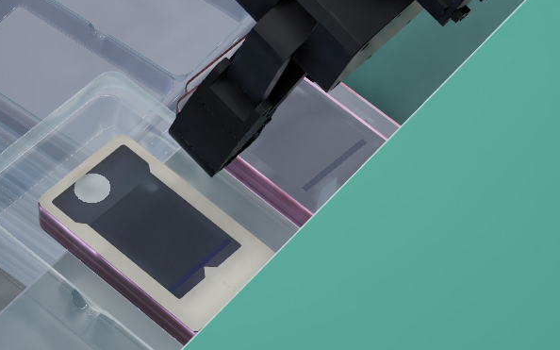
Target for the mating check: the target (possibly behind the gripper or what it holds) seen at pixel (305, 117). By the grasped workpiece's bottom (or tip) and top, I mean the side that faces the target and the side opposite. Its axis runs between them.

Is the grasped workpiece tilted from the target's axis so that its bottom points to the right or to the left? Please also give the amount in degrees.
Right, 1.0 deg
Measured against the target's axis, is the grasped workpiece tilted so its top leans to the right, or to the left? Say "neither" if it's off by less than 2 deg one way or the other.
neither
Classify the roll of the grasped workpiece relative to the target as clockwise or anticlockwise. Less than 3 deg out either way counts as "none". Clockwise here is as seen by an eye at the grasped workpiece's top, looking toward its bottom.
none
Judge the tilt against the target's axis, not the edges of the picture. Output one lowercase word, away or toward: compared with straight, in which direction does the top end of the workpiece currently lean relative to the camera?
away
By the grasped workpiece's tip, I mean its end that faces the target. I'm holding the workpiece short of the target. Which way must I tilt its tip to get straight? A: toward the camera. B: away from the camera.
B
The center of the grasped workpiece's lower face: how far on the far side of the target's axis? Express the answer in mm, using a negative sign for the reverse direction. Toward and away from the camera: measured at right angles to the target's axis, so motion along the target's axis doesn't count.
-26.9
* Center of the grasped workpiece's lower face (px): (302, 163)
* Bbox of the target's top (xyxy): [180, 20, 431, 220]
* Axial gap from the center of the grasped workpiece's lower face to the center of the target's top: 2.5 mm
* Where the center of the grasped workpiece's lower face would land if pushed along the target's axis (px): (301, 167)
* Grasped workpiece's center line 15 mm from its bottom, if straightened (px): (302, 142)
